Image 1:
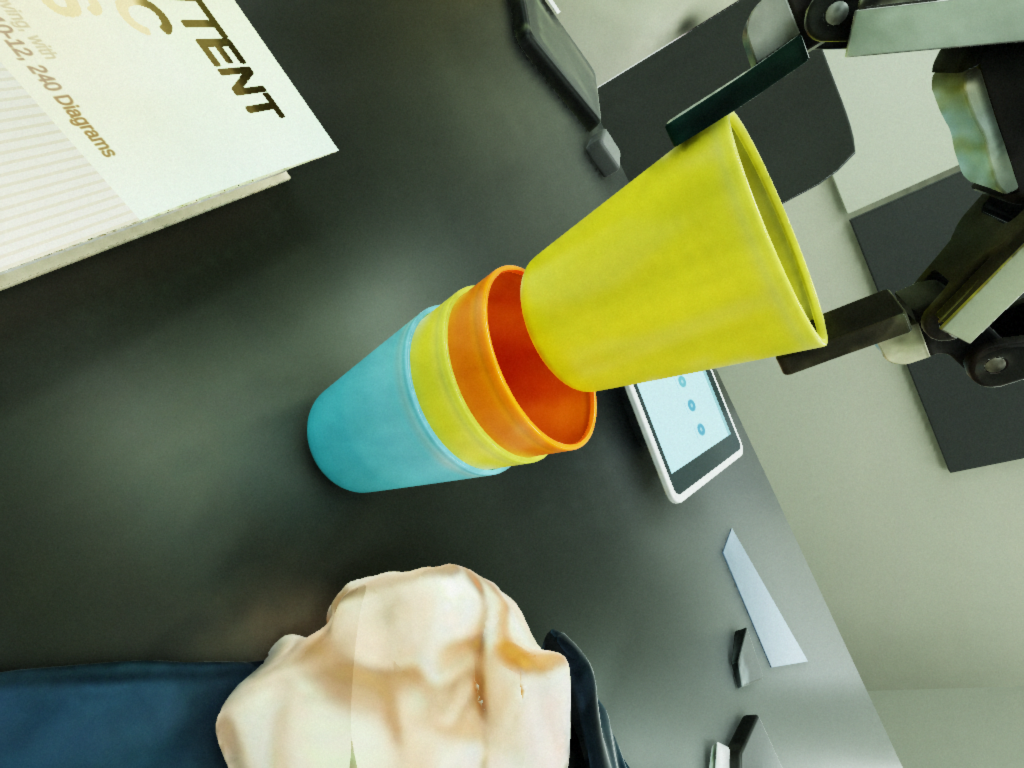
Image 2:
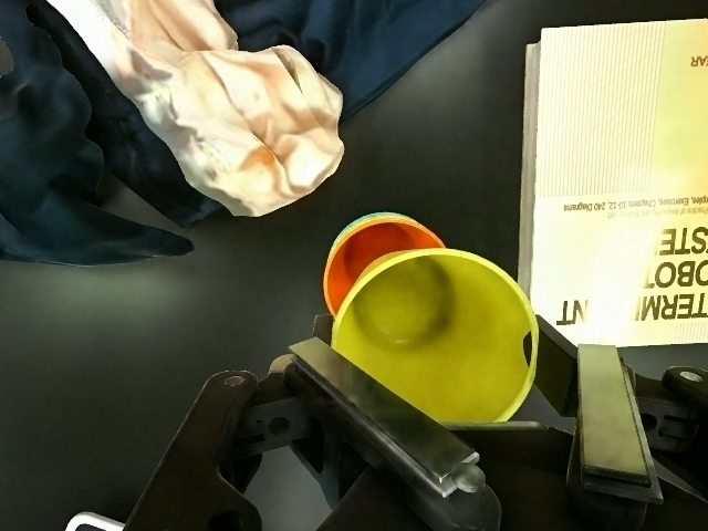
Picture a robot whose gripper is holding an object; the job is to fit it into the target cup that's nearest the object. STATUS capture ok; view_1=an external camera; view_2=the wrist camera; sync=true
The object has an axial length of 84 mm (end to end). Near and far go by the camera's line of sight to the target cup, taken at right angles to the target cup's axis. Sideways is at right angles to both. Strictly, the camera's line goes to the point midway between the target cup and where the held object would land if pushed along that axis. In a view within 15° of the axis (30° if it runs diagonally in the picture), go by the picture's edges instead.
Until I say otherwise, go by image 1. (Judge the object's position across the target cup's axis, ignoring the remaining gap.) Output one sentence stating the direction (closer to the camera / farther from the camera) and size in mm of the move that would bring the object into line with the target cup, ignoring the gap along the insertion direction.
Move it 4.4 mm closer to the camera.

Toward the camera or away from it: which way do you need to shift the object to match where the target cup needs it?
Toward

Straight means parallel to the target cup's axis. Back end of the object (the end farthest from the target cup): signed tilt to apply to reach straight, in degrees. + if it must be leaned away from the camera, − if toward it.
3.8°

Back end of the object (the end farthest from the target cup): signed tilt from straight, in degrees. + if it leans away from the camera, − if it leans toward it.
-3.8°

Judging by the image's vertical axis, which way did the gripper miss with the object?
Up

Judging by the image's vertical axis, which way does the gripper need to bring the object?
Down

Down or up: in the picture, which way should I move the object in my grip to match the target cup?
down
